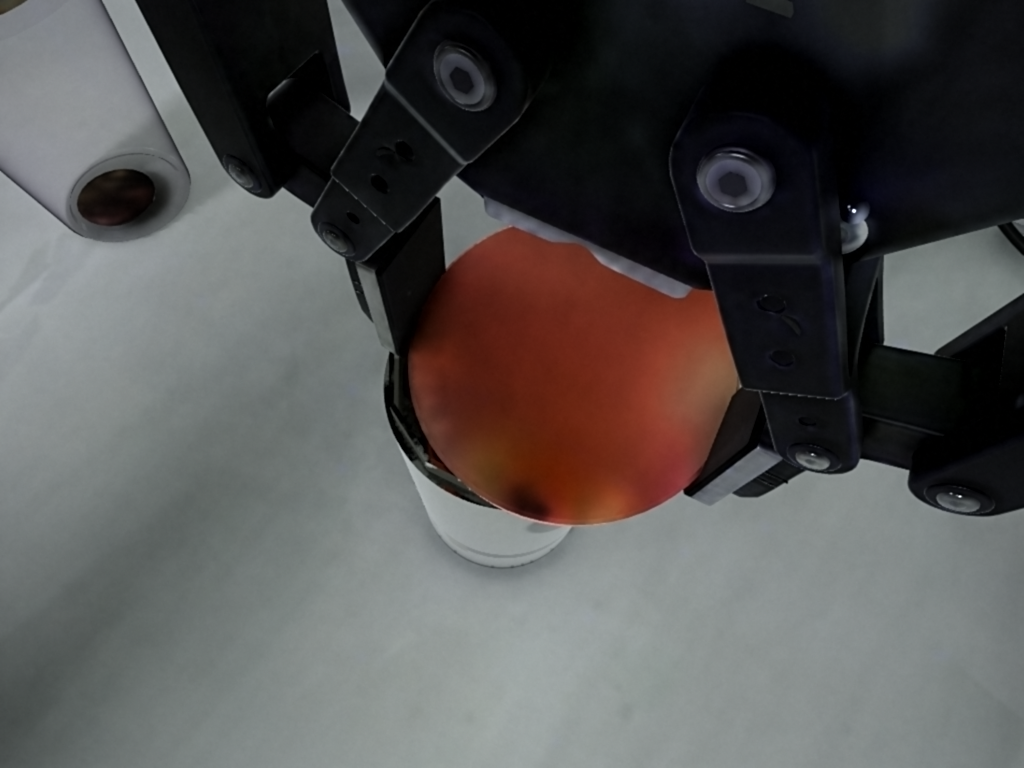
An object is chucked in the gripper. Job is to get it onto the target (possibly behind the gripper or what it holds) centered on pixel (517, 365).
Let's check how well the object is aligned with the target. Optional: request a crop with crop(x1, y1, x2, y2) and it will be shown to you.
crop(270, 0, 880, 610)
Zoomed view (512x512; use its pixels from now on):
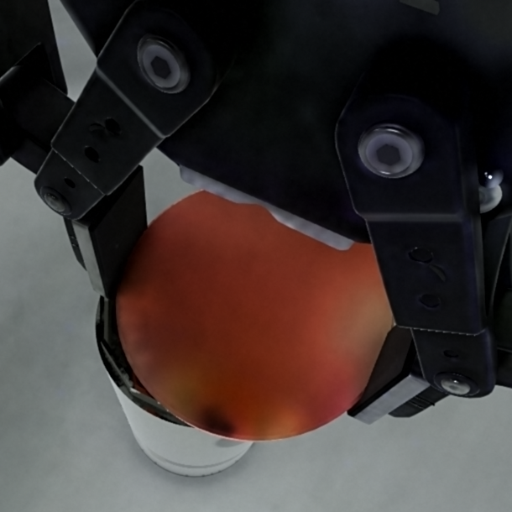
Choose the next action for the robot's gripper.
Tilt the object's top 3 degrees right and 6 degrees farther from the camera, pivoting on its lower end. Shift the object 13 mm left and 2 mm farther from the camera. Then guide it straight on.
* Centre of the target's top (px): (207, 306)
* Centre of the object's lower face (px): (251, 310)
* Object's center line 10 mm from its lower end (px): (253, 297)
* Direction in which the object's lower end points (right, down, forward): [0.02, 0.32, 0.95]
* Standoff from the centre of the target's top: 8 mm
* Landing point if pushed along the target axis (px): (247, 321)
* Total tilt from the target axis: 7 degrees
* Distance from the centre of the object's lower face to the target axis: 13 mm
